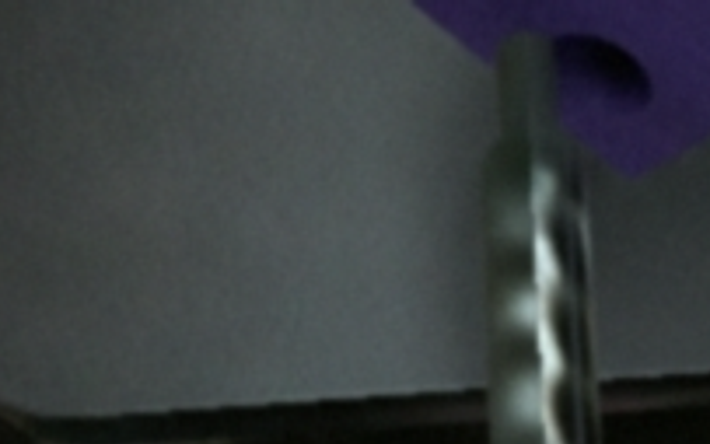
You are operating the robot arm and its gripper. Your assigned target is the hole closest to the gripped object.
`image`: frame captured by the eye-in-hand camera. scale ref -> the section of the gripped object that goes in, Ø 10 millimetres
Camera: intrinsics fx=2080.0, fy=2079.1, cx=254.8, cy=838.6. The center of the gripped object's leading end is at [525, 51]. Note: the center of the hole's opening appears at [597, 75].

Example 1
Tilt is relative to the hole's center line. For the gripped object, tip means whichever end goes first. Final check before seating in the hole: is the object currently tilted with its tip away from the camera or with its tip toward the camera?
It is tilted with its tip 8° away from the camera.
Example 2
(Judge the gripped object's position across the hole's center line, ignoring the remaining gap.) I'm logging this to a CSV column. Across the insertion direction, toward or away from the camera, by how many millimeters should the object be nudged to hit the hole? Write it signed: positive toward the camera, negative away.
-2.5
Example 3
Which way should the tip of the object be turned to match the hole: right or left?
Right
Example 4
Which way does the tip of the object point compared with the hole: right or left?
Left
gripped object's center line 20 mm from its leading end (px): [534, 231]
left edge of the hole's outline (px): [545, 47]
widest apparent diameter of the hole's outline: 118 px
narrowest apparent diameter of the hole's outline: 70 px
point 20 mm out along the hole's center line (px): [513, 240]
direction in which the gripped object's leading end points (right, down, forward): [0.00, -0.96, 0.29]
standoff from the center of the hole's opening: 3.0 mm
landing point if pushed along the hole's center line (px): [538, 26]
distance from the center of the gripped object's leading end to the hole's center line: 7.7 mm
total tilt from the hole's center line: 27°
